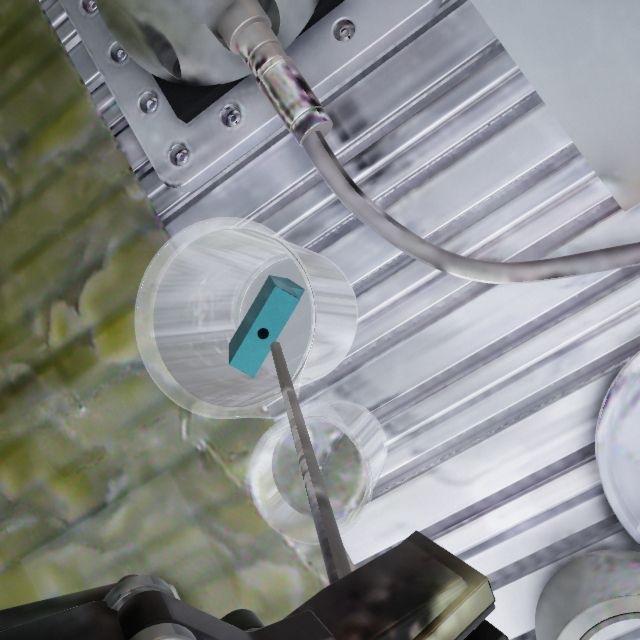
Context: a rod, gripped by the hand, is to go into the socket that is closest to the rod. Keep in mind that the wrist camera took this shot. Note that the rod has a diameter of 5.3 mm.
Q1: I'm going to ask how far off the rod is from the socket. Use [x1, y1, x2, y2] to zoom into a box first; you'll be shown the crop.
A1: [240, 290, 340, 390]
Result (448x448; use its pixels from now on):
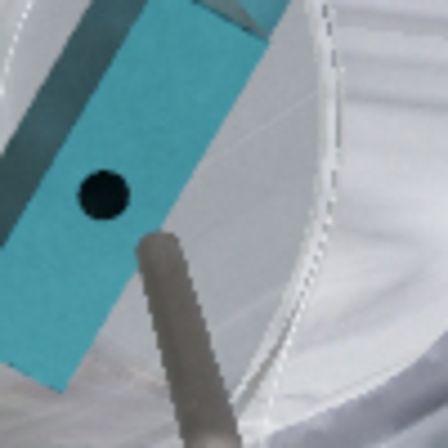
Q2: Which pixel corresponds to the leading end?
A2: (156,247)
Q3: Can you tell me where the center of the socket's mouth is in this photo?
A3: (103,195)
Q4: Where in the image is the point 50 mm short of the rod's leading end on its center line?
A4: (199,395)
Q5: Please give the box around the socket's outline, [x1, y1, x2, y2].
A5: [77, 170, 129, 220]
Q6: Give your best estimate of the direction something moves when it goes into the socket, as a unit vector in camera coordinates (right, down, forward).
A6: [-0.16, -0.19, 0.97]
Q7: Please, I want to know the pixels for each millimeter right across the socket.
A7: 8.4
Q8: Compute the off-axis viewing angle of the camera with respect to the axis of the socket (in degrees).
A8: 13°
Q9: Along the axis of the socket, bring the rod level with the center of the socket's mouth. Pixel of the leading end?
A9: (148,223)
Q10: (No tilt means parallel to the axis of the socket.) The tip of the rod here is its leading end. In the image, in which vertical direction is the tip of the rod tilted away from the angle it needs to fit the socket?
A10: Up
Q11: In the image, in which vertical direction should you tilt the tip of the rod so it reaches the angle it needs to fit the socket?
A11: Down
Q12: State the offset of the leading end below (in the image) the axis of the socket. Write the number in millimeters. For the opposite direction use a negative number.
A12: 4
